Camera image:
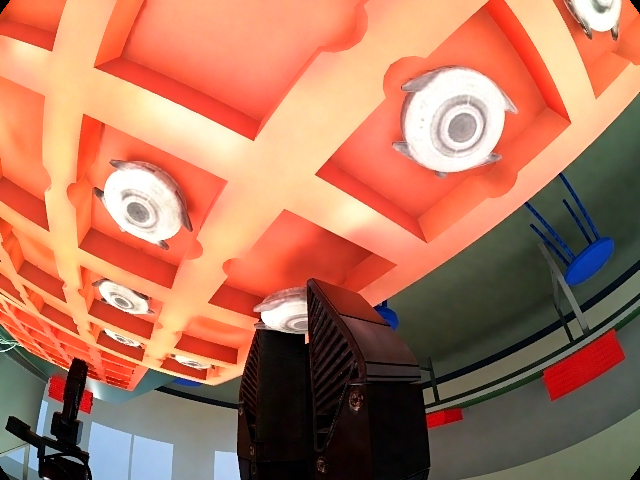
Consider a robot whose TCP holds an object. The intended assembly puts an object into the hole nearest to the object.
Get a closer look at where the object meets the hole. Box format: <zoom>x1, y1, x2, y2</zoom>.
<zoom>110, 140, 430, 460</zoom>
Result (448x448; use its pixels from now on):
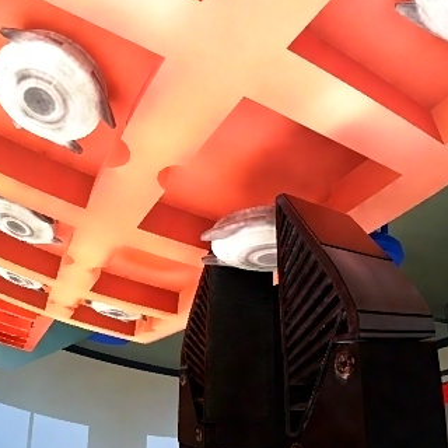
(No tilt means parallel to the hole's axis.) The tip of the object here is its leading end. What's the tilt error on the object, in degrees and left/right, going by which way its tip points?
2° left
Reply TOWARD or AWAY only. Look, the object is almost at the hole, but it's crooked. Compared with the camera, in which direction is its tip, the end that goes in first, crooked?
TOWARD
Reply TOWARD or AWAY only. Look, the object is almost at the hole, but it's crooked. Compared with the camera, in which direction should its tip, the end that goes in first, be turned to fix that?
AWAY
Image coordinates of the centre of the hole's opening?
(255, 205)
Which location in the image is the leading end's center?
(274, 230)
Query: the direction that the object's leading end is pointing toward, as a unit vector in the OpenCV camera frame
[-0.07, -0.79, 0.60]
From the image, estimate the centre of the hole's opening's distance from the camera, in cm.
13.4 cm
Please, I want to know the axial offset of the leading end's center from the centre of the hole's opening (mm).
10.0 mm
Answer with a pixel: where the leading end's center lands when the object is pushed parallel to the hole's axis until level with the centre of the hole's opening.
(273, 205)
